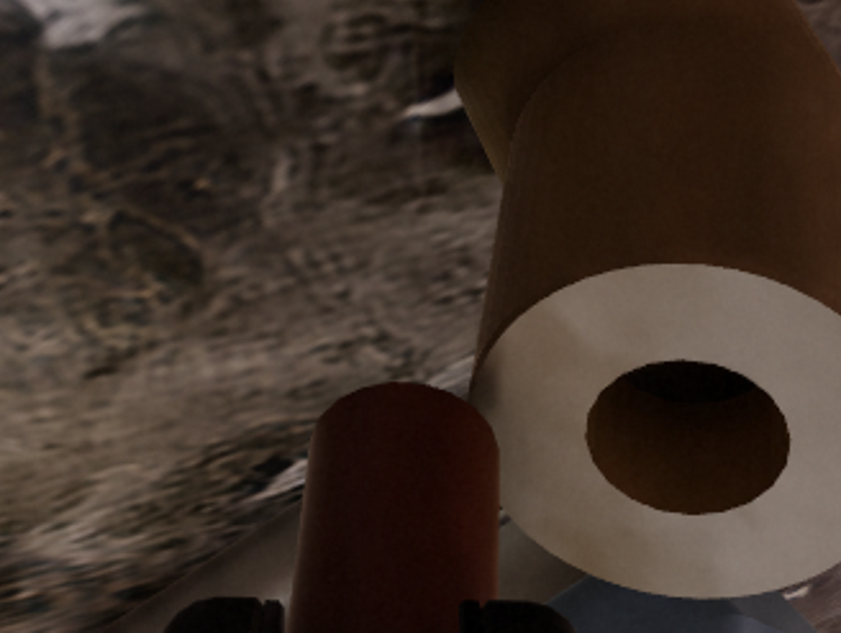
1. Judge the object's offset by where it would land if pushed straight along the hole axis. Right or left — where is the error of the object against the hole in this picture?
Left
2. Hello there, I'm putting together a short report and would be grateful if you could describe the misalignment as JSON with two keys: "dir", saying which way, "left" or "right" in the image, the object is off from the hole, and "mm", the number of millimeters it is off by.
{"dir": "left", "mm": 17.6}
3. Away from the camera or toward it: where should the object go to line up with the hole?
Toward it
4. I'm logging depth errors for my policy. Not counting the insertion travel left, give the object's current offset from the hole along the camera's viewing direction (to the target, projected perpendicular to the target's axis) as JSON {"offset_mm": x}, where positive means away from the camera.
{"offset_mm": 1.0}
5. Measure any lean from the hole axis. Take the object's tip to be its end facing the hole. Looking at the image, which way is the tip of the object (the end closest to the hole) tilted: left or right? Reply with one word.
left
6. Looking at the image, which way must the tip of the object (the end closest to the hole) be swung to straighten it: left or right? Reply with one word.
right
